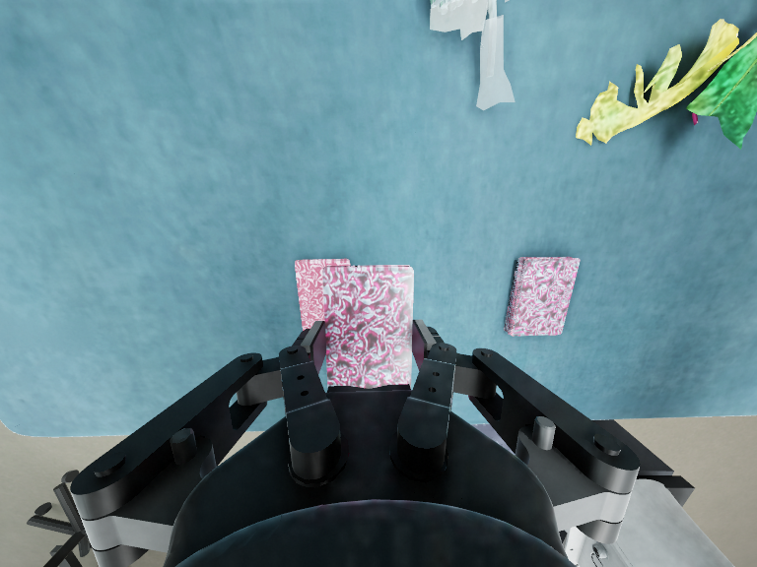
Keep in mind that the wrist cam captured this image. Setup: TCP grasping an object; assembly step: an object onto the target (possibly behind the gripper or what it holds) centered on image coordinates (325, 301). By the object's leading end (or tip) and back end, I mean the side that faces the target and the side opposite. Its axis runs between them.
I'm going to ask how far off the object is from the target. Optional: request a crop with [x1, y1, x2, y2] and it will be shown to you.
[220, 140, 490, 410]
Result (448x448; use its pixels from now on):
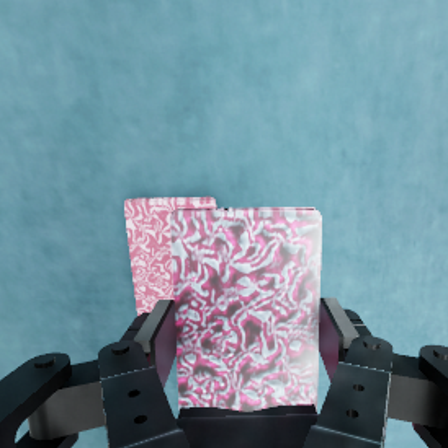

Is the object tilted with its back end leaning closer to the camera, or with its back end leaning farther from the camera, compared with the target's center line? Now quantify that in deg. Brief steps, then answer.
Leading end at (247, 316)
10 mm back along its center line: (247, 326)
If it were straight, that would be at (246, 329)
The difference has a component of 2.9 px closer to the camera
At about 2.33 px/mm, that's 2.9 / 2.33 = 1.2 mm
Its back end leans asin(1.2 / 10) = 7° that way, so its leading end points farther from the camera
Answer: 7° closer

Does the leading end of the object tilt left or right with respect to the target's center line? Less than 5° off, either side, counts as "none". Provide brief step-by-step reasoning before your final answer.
Leading end at (247, 316)
10 mm back along its center line: (247, 326)
If it were straight, that would be at (246, 329)
The difference has a component of 0.9 px left
At about 2.58 px/mm, that's 0.9 / 2.58 = 0.3 mm
Its back end leans asin(0.3 / 10) = 2° that way, so its leading end points right
Answer: none

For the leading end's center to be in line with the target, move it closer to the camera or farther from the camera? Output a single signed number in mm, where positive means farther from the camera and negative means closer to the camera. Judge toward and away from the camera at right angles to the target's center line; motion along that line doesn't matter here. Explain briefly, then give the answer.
Leading end at (247, 316), target at (175, 266)
Gap along the axis ≈ 97.7 mm
Pushed straight on, it lands at (248, 243)
Its miss has a component of 42.4 px closer to the camera
Scale that way ≈ 1.41 px/mm
Offset = 42.4 / 1.41 = 30.1 mm
Answer: +30.1
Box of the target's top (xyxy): [122, 199, 222, 327]
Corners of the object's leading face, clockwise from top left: (170, 208), (319, 206), (315, 413), (181, 418)
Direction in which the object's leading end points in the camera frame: [-0.04, -0.17, 0.99]
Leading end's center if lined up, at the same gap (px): (130, 352)
